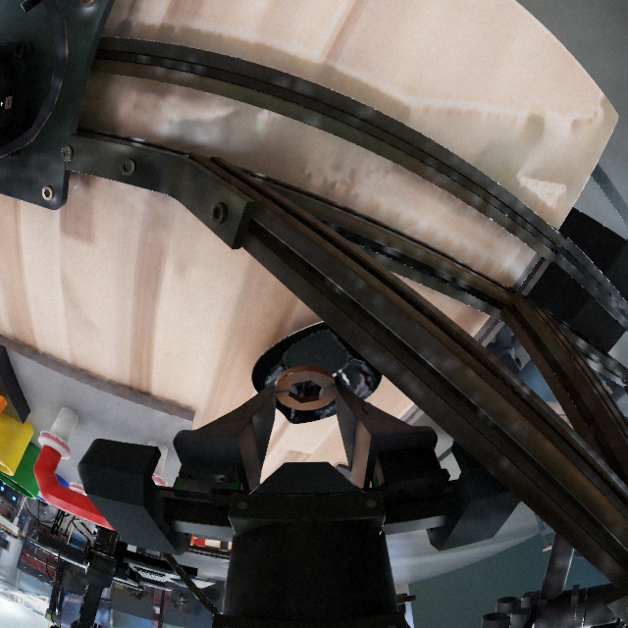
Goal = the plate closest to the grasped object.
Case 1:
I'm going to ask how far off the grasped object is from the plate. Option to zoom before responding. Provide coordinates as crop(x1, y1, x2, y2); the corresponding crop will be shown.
crop(200, 280, 460, 540)
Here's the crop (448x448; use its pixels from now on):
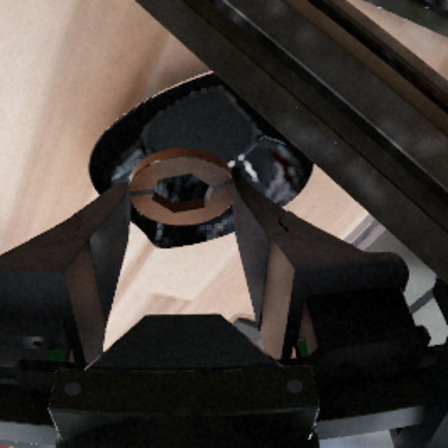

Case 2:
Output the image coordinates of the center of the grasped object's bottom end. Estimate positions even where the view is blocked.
(182, 183)

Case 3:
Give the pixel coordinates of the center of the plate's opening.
(201, 172)

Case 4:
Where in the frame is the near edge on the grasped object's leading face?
(180, 146)

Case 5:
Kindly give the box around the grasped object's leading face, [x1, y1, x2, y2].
[129, 146, 234, 215]

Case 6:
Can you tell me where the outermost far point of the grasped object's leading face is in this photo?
(183, 215)

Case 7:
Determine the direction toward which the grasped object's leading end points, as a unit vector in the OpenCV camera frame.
[-0.03, -0.59, 0.81]

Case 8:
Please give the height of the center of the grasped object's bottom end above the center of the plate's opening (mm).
22.5 mm

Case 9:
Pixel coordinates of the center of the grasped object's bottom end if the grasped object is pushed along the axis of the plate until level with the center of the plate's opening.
(181, 139)

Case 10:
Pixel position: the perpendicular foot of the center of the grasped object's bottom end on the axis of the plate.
(203, 216)

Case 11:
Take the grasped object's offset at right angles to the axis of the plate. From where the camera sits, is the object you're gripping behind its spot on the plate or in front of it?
In front

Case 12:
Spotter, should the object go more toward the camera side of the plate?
No

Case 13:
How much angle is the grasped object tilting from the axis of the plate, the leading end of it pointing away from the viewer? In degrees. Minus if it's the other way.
0
